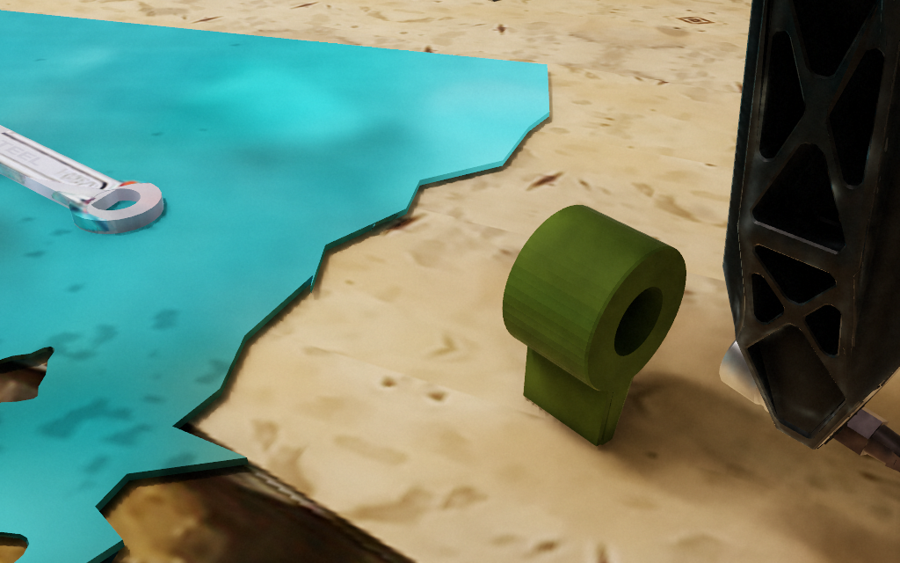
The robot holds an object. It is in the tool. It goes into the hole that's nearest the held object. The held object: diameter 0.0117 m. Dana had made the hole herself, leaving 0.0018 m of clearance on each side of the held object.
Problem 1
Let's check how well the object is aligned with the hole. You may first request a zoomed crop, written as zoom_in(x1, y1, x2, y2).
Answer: zoom_in(370, 60, 840, 530)
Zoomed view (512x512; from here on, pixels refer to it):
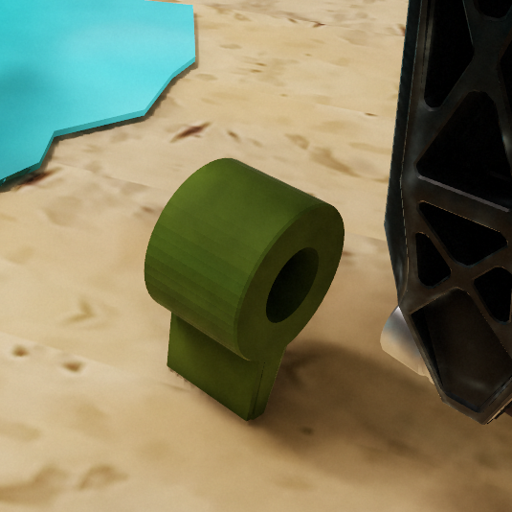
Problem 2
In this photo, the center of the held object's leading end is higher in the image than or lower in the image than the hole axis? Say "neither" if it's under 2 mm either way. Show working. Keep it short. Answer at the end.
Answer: Leading end at (401, 319), hole at (292, 285)
Gap along the axis ≈ 20.8 mm
Pushed straight in, it lands at (297, 262)
Its miss has a component of 22.0 px toward the top of the picture
Scale that way ≈ 5.61 px/mm
Offset = 22.0 / 5.61 = 3.9 mm
Final answer: Higher
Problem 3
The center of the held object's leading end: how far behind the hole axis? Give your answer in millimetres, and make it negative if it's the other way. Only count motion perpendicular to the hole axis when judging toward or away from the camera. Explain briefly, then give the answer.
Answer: Leading end at (401, 319), hole at (292, 285)
Gap along the axis ≈ 20.8 mm
Pushed straight in, it lands at (297, 262)
Its miss has a component of 7.6 px toward the viewer
Scale that way ≈ 2.34 px/mm
Offset = 7.6 / 2.34 = 3.2 mm
Final answer: -3.2
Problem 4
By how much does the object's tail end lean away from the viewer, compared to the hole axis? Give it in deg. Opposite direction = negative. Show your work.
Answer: Leading end at (401, 319)
10 mm back along its center line: (455, 353)
If it were straight, that would be at (458, 349)
The difference has a component of 0.7 px toward the viewer
At about 1.65 px/mm, that's 0.7 / 1.65 = 0.4 mm
Its tail end leans asin(0.4 / 10) = 2° that way, so its leading end points away from the viewer
Final answer: -2
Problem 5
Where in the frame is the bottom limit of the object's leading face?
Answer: (381, 349)
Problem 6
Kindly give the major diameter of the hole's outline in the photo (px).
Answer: 85 px
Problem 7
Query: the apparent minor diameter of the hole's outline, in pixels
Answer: 35 px
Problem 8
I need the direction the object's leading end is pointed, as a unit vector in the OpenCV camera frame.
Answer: [-0.62, -0.48, 0.62]
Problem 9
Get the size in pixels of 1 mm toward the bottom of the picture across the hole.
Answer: 5.6
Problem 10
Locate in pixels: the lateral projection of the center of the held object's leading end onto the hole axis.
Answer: (395, 342)
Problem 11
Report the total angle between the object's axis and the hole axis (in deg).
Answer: 5°
